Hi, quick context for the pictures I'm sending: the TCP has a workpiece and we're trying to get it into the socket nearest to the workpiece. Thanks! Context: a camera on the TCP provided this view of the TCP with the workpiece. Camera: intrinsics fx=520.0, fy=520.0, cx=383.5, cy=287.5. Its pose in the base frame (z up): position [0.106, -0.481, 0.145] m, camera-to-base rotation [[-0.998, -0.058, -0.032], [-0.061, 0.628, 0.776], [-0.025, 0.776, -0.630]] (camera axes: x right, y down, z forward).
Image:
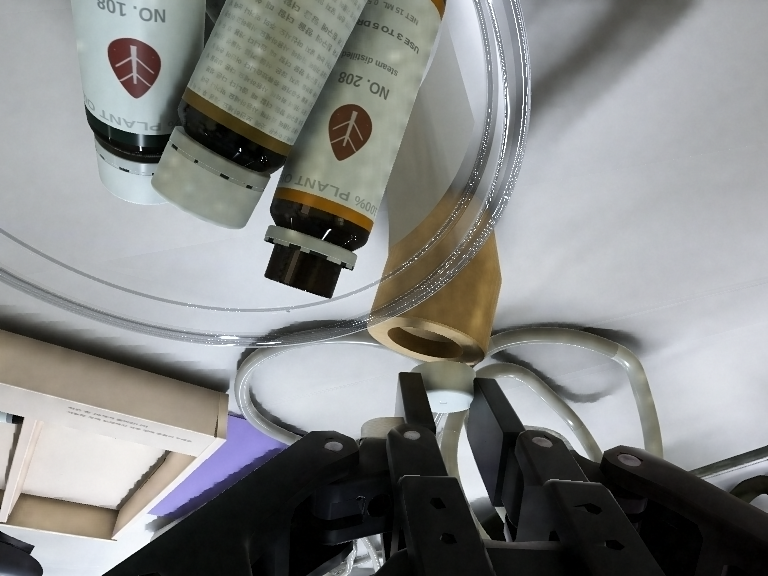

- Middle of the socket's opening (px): (424, 343)
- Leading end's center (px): (442, 373)
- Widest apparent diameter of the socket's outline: 78 px
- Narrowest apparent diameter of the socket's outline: 25 px
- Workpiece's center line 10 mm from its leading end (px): (443, 402)
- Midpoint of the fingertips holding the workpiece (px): (443, 404)
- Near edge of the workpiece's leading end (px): (445, 360)
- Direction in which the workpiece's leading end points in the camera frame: [0.03, -0.85, 0.52]
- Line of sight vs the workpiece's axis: 67.6°
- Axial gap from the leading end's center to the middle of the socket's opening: 7.5 mm
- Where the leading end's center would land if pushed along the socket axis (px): (447, 352)
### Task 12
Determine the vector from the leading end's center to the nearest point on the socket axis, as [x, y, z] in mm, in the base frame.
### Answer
[8.3, -3.6, -1.0]
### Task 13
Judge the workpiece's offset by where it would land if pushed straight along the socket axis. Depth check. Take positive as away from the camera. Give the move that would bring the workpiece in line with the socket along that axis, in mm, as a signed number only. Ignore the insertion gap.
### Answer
-3.8
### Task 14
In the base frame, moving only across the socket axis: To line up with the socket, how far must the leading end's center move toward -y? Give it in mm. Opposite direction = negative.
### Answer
3.6
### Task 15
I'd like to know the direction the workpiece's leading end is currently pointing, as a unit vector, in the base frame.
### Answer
[0.00, -0.13, -0.99]
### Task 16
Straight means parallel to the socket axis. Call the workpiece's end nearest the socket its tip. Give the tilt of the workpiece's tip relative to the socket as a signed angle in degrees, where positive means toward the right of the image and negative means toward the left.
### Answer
-13.9°
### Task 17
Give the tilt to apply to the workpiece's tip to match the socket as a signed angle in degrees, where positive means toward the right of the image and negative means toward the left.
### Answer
+13.9°
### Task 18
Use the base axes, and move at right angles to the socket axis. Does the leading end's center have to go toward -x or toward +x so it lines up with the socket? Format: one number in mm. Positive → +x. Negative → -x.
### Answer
8.3
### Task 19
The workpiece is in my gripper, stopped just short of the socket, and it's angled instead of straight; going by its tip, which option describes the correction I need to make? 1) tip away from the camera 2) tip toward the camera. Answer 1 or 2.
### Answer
2
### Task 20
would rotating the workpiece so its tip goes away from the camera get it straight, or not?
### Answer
no
